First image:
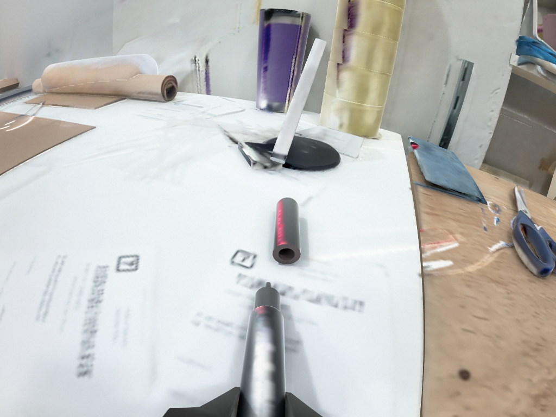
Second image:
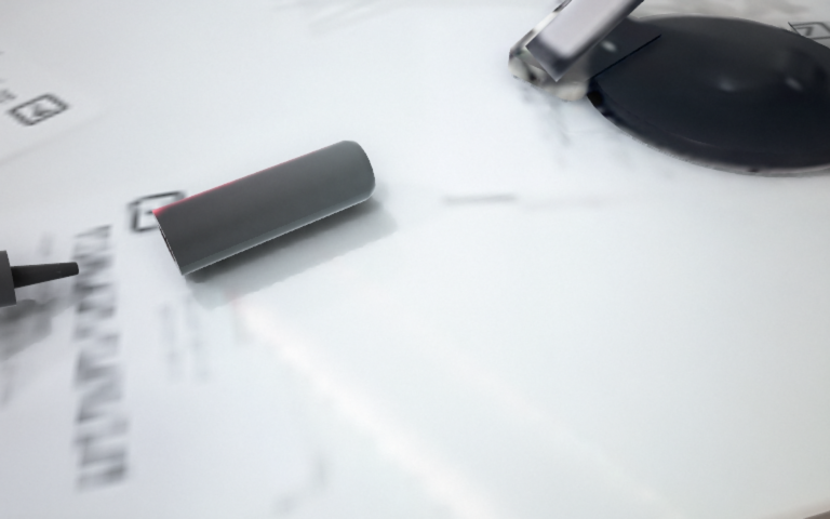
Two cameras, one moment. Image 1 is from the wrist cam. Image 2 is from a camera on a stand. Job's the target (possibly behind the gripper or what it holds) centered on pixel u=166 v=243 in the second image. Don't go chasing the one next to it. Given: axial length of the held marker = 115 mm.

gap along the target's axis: 0.0184 m
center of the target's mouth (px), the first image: (286, 254)
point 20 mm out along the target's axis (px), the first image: (286, 282)

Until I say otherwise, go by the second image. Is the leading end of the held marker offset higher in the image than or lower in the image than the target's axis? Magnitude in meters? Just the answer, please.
0.0020 m higher

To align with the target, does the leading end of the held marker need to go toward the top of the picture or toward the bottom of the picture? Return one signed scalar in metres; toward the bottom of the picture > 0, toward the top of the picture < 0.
0.0020
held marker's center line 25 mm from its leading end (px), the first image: (266, 313)

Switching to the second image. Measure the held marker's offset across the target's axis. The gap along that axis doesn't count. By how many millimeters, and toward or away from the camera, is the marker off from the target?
9.4 mm away from the camera.

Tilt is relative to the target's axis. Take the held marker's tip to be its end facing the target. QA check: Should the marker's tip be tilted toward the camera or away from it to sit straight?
The tip should be tilted 12° toward the camera.

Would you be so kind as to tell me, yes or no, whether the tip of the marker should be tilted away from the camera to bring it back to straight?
No
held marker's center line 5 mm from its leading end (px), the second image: (51, 271)
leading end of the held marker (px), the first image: (268, 283)
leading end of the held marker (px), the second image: (77, 268)
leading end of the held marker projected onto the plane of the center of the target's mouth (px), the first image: (270, 258)
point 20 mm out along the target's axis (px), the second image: (70, 281)

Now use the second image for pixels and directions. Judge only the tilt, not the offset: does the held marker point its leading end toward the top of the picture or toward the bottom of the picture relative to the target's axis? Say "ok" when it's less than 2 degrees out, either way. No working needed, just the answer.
down
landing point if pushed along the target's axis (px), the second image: (161, 235)

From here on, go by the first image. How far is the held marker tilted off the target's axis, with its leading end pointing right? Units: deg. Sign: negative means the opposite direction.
-1

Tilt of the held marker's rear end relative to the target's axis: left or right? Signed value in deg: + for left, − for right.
-1
